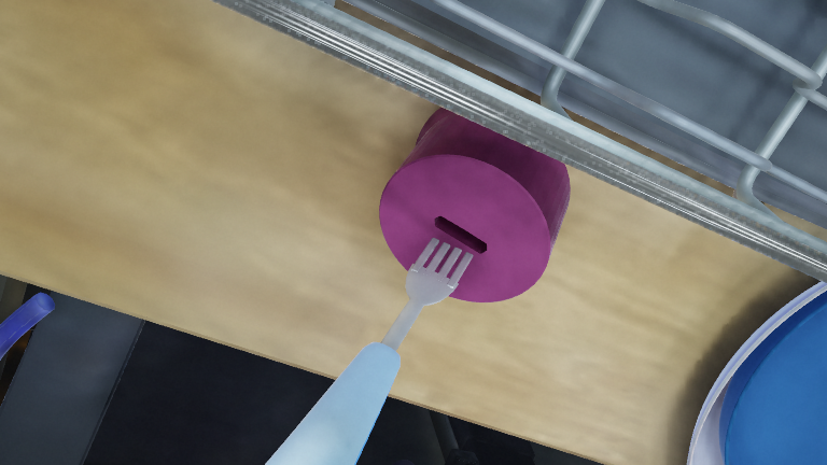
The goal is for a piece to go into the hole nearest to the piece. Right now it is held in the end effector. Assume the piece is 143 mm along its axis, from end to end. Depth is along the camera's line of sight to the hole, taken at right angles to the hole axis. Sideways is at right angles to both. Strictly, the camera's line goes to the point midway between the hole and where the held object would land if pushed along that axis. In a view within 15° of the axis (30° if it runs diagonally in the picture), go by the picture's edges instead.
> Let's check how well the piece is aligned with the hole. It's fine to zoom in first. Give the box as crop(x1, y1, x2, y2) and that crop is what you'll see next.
crop(330, 180, 530, 380)
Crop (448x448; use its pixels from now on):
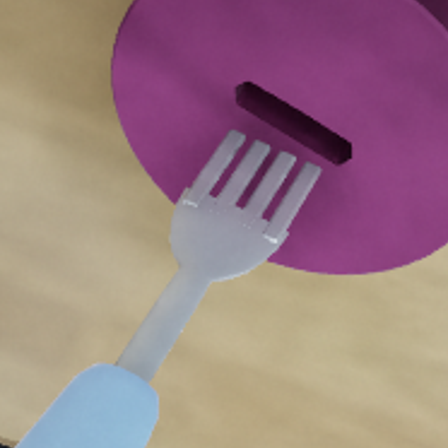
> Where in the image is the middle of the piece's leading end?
(275,149)
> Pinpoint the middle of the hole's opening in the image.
(293,122)
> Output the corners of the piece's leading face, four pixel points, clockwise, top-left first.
(231,126), (323,165), (321,172), (229,133)
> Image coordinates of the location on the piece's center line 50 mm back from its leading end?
(146,355)
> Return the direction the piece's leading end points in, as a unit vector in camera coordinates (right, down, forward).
[0.43, -0.60, 0.67]
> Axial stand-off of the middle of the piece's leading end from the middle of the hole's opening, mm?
2.4 mm
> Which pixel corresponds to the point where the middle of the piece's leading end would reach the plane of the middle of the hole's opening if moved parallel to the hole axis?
(280,141)
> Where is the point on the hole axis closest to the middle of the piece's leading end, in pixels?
(288,130)
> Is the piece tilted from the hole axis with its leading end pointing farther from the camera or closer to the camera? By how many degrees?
closer, 5 degrees
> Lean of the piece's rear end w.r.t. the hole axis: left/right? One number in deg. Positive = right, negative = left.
-2
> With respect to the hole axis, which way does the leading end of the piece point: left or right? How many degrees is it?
right, 2 degrees
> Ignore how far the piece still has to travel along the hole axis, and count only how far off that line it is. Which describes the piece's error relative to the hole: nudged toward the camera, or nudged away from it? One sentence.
It's nudged away from the camera.
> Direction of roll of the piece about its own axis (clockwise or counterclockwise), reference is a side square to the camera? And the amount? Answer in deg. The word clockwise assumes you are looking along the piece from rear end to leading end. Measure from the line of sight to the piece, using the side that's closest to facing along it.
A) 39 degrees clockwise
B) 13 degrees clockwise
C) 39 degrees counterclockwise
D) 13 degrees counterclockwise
D
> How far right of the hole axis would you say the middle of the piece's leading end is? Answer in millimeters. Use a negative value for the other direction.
-0.4
